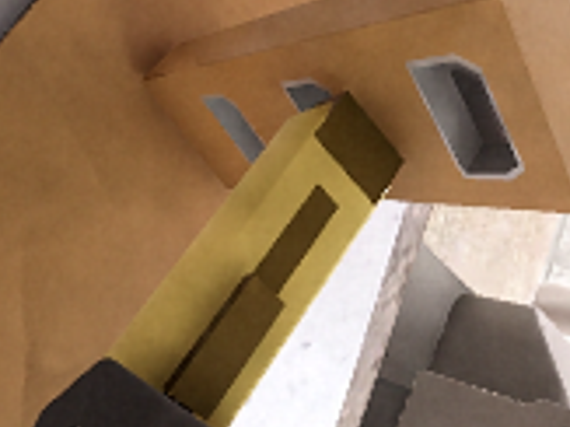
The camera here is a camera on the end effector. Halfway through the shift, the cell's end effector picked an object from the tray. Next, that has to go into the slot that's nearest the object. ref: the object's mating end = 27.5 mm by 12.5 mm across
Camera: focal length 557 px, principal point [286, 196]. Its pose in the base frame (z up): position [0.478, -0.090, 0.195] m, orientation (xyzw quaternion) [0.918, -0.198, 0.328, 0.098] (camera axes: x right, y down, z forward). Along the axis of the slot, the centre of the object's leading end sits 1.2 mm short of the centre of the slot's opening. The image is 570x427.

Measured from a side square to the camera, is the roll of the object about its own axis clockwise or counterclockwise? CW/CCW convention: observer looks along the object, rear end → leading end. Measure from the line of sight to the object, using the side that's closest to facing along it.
clockwise
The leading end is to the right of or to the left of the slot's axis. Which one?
right
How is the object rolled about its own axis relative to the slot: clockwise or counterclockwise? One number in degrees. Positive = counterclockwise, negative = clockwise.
11
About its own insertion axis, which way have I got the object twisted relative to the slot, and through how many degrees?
Counterclockwise, through 11 degrees.
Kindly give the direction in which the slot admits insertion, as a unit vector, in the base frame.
[0.94, 0.34, 0.00]
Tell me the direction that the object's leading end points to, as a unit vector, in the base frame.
[0.93, 0.36, -0.01]
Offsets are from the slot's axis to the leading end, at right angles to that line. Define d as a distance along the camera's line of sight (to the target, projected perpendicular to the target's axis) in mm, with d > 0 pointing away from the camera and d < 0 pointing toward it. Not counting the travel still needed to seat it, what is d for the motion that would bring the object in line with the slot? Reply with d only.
8.5
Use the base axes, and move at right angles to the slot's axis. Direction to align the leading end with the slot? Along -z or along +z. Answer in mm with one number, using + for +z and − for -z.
-10.3
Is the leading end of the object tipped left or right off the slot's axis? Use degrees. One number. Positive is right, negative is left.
-1
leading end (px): [359, 131]
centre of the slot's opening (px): [331, 130]
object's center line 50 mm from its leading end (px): [237, 301]
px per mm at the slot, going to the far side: 2.2
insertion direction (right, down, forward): [0.56, -0.71, 0.42]
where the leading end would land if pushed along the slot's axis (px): [362, 128]
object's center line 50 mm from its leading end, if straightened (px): [233, 298]
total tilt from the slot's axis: 1 deg
